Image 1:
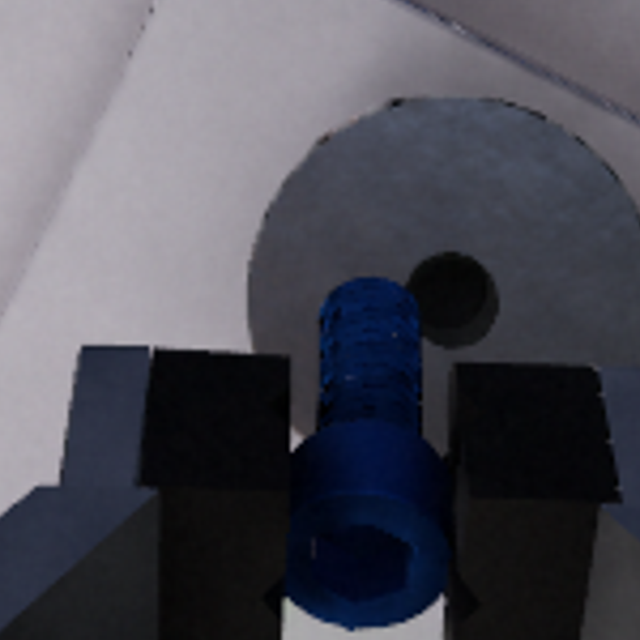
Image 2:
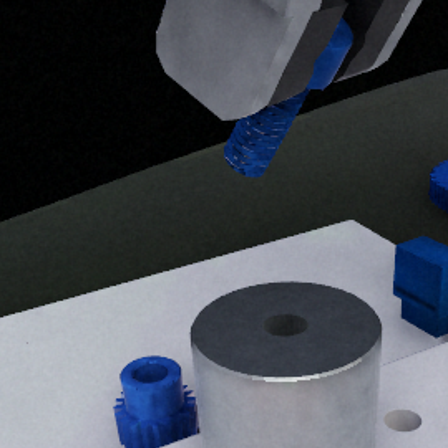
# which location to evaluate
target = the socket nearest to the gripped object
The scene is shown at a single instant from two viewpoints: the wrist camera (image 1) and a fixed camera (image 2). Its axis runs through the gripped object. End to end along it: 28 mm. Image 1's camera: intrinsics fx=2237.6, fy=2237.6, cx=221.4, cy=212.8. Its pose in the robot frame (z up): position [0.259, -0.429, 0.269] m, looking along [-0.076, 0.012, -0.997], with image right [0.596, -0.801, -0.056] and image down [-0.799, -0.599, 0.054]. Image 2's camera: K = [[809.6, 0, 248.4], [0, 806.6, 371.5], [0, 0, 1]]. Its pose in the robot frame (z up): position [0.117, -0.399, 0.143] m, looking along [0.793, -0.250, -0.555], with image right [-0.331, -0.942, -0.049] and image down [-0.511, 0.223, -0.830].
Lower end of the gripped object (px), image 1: (369, 312)
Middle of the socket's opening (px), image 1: (451, 300)
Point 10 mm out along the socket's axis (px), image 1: (457, 311)
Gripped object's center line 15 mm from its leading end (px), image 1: (366, 438)
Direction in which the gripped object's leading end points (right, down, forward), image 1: [0.07, -0.57, 0.82]
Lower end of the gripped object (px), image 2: (243, 161)
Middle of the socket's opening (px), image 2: (285, 325)
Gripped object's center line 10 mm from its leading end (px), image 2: (266, 115)
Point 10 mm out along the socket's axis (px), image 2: (284, 280)
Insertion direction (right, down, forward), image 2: [0.05, 0.83, 0.56]
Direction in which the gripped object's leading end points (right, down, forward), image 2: [-0.38, 0.55, 0.74]
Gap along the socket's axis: 36.1 mm
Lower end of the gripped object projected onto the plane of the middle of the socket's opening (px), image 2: (253, 340)
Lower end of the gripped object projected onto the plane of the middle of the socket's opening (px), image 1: (365, 275)
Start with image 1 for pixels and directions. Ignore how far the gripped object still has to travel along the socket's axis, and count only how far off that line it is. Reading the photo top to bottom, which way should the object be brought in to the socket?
Toward the bottom
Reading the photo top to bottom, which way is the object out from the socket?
Toward the top
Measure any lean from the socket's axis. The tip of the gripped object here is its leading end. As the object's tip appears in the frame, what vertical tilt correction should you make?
Tip tilted down
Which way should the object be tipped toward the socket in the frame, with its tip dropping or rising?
dropping
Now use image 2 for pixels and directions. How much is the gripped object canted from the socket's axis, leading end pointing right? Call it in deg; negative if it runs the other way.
-25
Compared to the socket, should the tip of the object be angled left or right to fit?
Right.
